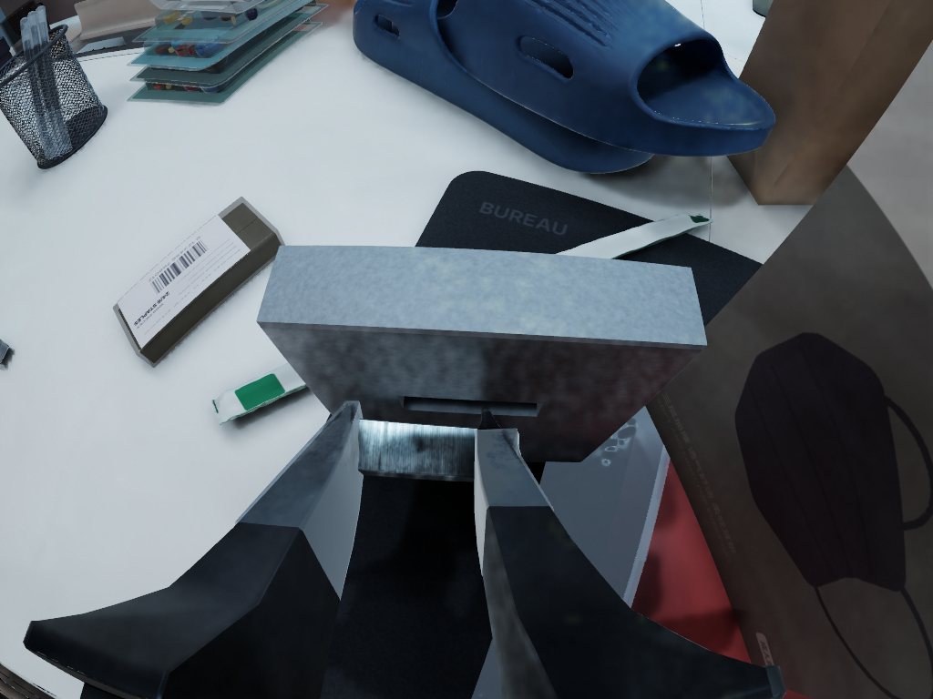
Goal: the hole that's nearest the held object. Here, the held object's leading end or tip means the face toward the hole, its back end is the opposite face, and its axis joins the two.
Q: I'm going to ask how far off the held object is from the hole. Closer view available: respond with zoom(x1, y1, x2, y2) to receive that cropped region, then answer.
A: zoom(180, 239, 640, 699)
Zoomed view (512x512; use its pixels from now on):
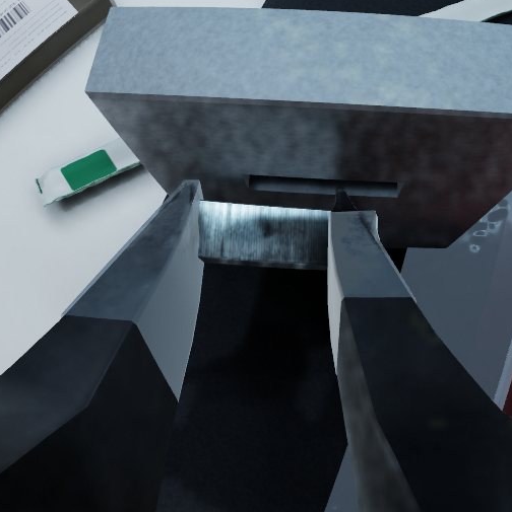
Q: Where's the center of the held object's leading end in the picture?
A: (261, 208)
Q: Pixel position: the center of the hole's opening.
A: (323, 186)
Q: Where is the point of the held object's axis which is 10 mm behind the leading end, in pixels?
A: (259, 252)
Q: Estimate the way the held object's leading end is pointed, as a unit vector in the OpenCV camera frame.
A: [0.01, -0.89, 0.45]
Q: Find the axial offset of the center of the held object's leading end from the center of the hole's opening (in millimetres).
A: 5
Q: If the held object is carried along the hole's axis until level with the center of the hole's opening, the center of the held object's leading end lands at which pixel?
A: (263, 186)
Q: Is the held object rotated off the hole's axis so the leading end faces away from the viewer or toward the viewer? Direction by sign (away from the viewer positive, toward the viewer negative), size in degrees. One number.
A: 1.3
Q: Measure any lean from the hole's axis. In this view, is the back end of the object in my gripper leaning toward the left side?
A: No
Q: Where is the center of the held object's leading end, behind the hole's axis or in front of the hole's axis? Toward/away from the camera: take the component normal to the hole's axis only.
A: Behind
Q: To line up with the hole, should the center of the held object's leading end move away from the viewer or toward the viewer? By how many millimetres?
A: 3 mm toward
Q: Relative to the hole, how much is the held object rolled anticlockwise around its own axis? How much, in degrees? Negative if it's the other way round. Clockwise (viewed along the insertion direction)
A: -9.4
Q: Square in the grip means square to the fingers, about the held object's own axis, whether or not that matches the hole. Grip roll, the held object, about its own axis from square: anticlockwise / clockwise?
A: Clockwise
